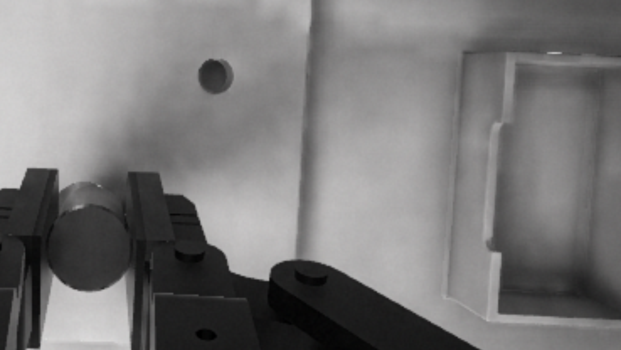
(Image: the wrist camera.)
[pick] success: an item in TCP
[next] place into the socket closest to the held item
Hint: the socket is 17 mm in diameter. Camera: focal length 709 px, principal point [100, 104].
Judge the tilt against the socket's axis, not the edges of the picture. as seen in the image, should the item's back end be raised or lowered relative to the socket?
it should be lowered.

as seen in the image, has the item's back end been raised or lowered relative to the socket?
it's been raised.

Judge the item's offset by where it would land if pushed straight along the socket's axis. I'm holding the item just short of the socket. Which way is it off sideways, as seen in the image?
Right.

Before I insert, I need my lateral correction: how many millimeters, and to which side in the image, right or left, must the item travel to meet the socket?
2.0 mm, left

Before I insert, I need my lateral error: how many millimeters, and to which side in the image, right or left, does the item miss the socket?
2.0 mm, right
